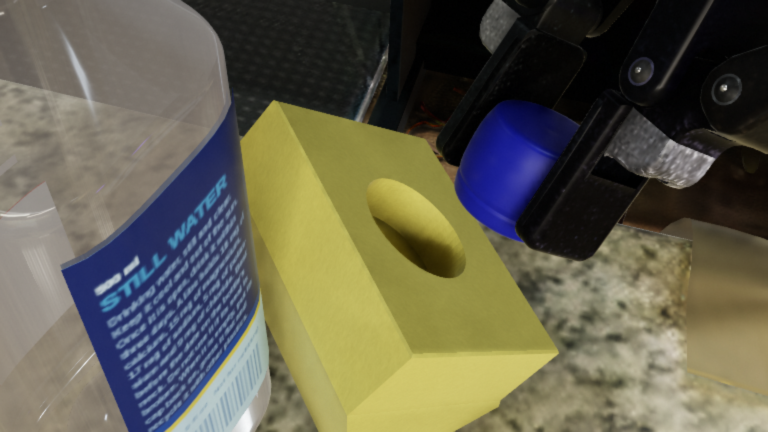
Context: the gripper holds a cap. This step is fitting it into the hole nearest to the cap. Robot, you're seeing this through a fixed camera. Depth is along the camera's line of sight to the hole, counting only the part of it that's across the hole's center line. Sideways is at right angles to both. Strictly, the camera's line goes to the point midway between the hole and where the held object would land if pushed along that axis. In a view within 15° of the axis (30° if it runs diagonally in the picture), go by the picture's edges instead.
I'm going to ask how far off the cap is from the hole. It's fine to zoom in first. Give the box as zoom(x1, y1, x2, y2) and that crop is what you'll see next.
zoom(220, 12, 640, 432)
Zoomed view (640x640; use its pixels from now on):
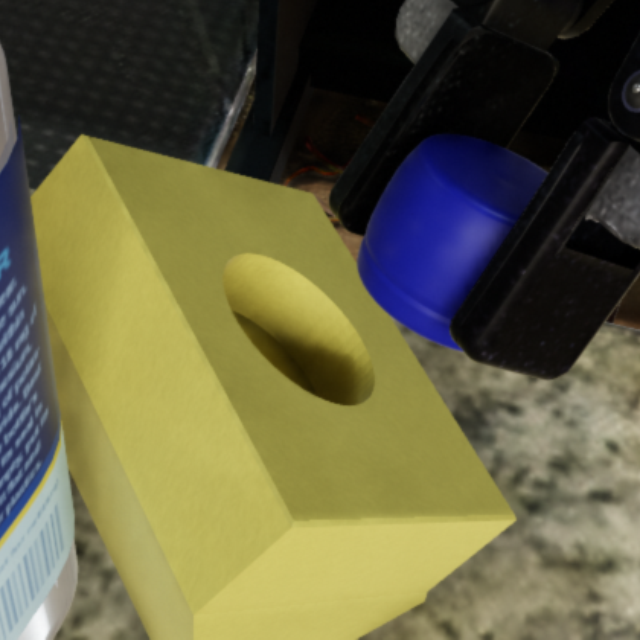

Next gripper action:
Tilt the cap's tail end 17 degrees toward the bottom of the picture and 5 degrees away from the viewer, pivoting on its leading end. Shift the cap 12.9 mm toward the top of the picture and 11.1 mm away from the viewer. Then guide it straight in.

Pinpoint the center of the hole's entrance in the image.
[300, 327]

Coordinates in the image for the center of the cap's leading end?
[438, 301]

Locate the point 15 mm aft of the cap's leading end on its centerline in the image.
[480, 224]

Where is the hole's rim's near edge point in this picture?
[265, 358]

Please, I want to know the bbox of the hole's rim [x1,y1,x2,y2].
[222, 253, 374, 405]

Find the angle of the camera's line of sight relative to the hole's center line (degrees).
64

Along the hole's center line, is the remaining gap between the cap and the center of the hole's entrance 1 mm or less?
No

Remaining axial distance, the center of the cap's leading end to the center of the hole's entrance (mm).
26.5 mm

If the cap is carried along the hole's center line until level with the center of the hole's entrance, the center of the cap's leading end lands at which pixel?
[331, 401]

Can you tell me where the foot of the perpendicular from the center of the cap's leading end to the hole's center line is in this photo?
[400, 227]
